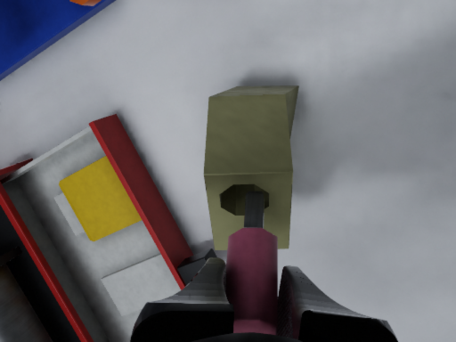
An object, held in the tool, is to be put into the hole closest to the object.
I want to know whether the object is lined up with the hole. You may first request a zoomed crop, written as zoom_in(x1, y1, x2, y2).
zoom_in(170, 122, 390, 342)
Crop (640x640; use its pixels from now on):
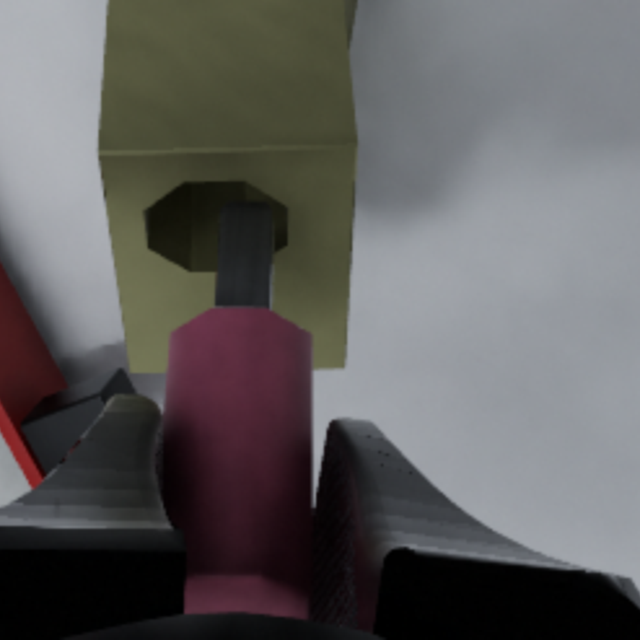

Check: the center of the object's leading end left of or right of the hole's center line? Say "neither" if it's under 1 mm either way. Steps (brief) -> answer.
Leading end at (247, 212), hole at (216, 228)
Gap along the axis ≈ 0.2 mm
Pushed straight in, it lands at (247, 211)
Its miss has a component of 31.5 px right
Scale that way ≈ 6.42 px/mm
Offset = 31.5 / 6.42 = 4.9 mm
Answer: right

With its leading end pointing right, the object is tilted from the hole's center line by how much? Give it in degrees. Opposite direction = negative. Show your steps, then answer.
Leading end at (247, 212)
50 mm back along its center line: (235, 509)
If it were straight, that would be at (256, 507)
The difference has a component of 20.6 px left
At about 7.67 px/mm, that's 20.6 / 7.67 = 2.7 mm
Its rear end leans asin(2.7 / 50) = 3° that way, so its leading end points right
Answer: 3

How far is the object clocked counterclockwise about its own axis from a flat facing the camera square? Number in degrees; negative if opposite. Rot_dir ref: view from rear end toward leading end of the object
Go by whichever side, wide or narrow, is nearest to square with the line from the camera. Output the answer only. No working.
4

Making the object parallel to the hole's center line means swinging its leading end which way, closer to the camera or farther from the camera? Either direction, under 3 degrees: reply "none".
none

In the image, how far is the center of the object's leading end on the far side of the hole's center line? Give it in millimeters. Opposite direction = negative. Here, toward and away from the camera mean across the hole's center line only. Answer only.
-4.1

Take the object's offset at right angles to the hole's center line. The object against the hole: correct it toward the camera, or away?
away

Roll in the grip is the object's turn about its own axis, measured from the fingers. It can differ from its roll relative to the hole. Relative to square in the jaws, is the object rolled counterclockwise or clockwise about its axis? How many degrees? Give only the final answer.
counterclockwise, 7 degrees

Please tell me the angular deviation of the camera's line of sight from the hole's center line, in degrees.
51 degrees

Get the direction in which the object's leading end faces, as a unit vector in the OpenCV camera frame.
[0.07, -0.75, 0.66]

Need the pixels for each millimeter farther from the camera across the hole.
4.0
